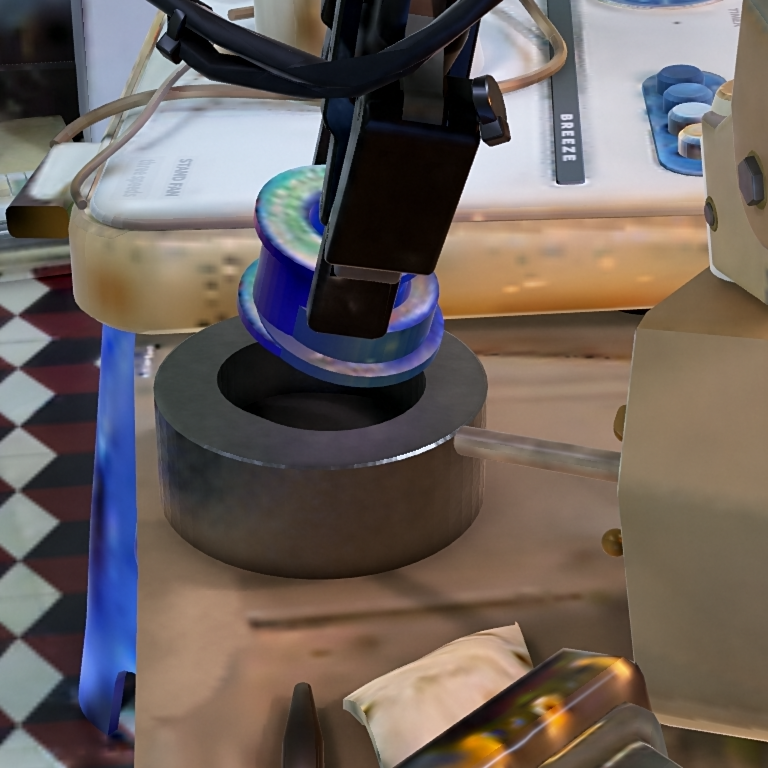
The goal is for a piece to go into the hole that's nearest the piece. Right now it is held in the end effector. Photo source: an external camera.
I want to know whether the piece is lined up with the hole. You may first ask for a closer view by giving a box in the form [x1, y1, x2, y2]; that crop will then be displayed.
[210, 140, 630, 560]
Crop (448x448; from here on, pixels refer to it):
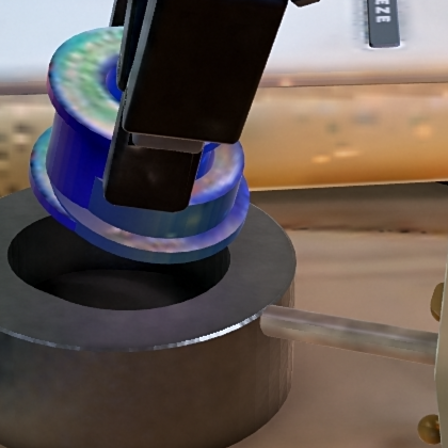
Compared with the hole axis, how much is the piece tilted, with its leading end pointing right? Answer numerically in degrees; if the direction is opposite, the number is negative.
-12
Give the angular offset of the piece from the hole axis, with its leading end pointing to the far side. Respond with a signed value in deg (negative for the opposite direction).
13
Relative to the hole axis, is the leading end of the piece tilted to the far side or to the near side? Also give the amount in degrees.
far side, 13°
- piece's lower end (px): [136, 191]
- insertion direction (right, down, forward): [0.00, 0.87, 0.50]
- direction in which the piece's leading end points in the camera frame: [-0.22, 0.72, 0.65]
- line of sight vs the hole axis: 60°
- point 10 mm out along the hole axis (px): [118, 223]
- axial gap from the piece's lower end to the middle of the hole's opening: 19 mm
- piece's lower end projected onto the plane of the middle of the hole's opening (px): [137, 254]
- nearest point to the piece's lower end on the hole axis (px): [117, 191]
